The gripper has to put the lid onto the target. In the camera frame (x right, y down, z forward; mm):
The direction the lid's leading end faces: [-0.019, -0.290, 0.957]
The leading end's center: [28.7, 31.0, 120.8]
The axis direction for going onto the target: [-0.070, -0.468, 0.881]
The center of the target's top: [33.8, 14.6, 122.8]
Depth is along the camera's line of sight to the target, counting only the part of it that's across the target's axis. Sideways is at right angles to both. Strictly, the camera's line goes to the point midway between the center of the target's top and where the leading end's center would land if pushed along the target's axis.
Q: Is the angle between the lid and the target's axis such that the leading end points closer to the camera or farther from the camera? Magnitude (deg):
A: farther, 11 deg
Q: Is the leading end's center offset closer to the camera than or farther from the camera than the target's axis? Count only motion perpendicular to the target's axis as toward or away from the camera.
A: farther
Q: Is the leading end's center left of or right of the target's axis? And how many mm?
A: left, 11.1 mm
